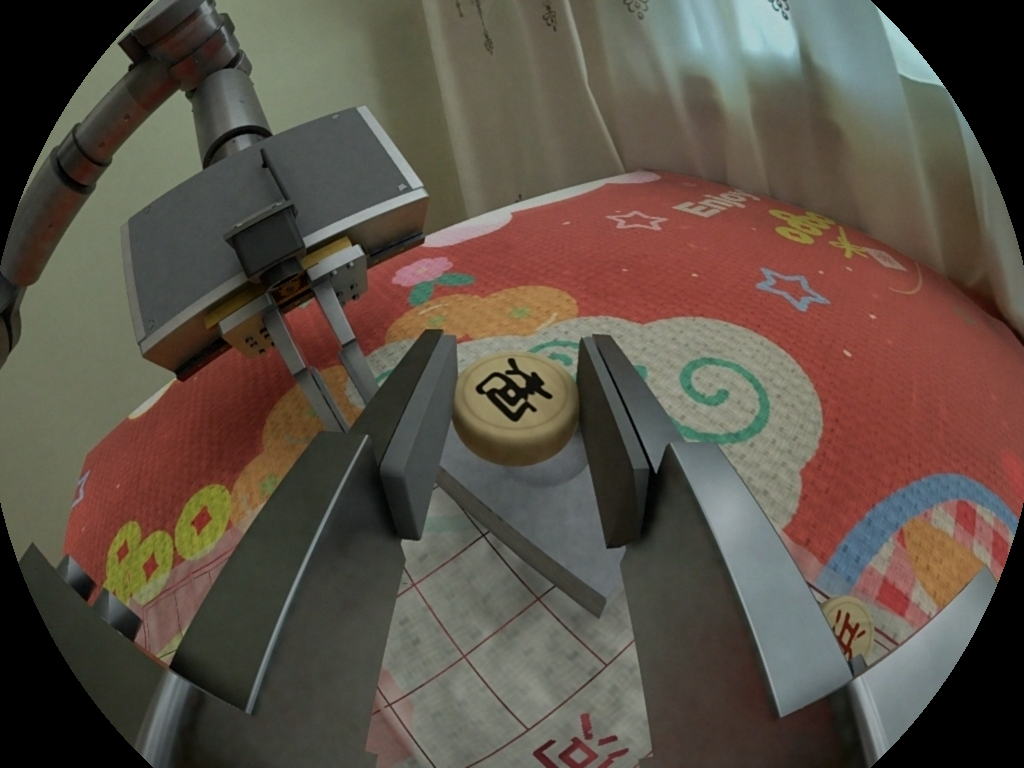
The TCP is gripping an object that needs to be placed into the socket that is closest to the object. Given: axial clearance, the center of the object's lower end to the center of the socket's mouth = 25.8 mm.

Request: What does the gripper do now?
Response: Swing the object's tail end 8.3° left, pivoting on its leading end. Shift the object 0.68 cm right and 1.16 cm away from the camera. Then push it straight in.
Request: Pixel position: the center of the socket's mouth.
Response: (544, 445)
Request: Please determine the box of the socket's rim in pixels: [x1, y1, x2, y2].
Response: [497, 409, 593, 486]
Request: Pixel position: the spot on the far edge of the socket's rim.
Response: (538, 410)
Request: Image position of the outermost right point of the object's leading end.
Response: (571, 418)
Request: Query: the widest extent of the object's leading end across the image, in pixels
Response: 116 px
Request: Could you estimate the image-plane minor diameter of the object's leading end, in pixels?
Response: 88 px
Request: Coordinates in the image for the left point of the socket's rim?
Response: (497, 452)
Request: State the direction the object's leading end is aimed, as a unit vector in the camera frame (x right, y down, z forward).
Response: [-0.01, 0.72, 0.69]
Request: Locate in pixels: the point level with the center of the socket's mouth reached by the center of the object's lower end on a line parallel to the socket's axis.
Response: (527, 480)
